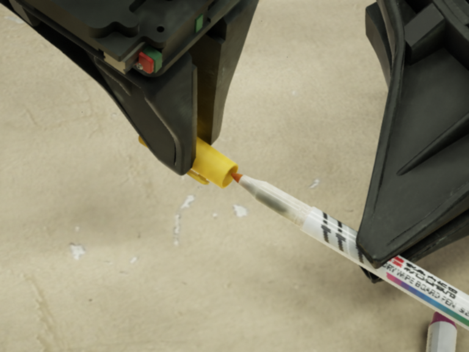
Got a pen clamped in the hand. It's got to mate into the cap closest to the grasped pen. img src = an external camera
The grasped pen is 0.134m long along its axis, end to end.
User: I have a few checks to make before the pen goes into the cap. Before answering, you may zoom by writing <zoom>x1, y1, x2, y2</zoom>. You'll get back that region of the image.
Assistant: <zoom>200, 130, 300, 230</zoom>
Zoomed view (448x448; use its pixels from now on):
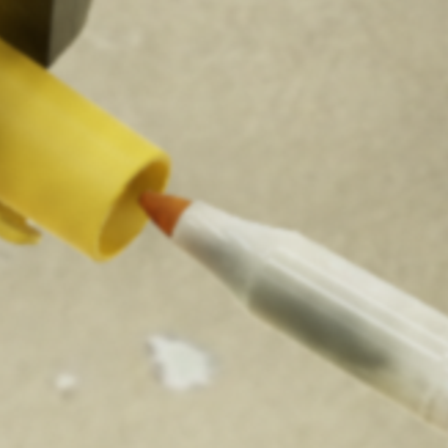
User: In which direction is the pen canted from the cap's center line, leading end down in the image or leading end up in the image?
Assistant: down
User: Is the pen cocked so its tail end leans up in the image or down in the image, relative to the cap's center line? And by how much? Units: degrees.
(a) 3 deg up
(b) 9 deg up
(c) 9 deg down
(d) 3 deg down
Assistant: a
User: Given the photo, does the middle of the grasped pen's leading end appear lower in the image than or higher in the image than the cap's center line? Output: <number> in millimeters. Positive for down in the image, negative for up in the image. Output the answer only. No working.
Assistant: -1.2
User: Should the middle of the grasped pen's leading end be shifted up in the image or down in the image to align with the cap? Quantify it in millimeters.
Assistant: down, 1.2 mm
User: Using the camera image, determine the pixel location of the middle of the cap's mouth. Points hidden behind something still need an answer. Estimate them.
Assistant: (132, 208)
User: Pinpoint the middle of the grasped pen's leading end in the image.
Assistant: (140, 196)
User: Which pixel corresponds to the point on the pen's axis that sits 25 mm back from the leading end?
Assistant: (391, 343)
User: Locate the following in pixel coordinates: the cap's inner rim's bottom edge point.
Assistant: (101, 255)
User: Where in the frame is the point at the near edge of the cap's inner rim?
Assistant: (117, 198)
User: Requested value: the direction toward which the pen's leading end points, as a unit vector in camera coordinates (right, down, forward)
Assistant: [-0.82, -0.48, 0.31]
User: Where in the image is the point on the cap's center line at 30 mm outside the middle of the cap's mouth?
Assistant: (422, 402)
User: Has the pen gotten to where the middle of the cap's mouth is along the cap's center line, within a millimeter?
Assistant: yes
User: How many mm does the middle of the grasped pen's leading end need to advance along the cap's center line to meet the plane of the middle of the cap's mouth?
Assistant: 0.4 mm
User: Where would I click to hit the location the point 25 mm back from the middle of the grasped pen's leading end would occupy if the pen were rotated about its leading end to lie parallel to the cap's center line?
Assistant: (381, 357)
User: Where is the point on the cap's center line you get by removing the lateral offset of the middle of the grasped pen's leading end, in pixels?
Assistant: (136, 211)
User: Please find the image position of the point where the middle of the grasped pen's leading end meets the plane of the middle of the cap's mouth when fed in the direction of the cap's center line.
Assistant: (136, 193)
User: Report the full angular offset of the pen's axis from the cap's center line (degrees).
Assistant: 3 deg
